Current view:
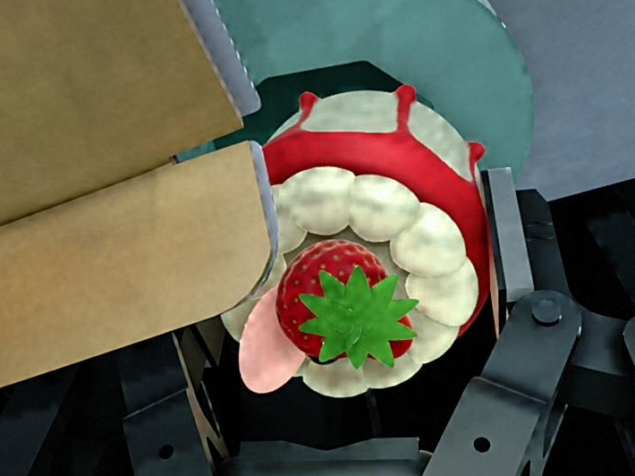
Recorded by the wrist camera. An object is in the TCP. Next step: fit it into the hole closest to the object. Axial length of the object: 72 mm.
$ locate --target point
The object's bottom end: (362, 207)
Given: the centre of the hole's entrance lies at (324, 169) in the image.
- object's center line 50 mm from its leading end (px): (341, 317)
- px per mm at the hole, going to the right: 3.4
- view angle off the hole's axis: 40 degrees
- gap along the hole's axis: 20 mm
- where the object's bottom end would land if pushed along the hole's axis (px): (350, 159)
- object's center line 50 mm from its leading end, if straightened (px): (403, 361)
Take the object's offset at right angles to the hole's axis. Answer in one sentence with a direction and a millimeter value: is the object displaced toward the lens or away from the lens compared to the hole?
It is displaced 1 mm toward the lens.
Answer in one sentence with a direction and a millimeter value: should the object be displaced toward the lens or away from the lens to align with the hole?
It should be displaced 1 mm away from the lens.
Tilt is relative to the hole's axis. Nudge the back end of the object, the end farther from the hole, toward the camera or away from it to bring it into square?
Away from it
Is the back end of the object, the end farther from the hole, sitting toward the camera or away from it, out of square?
Toward the camera
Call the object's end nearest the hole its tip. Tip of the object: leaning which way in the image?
Right
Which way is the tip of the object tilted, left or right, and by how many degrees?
Right, 12 degrees
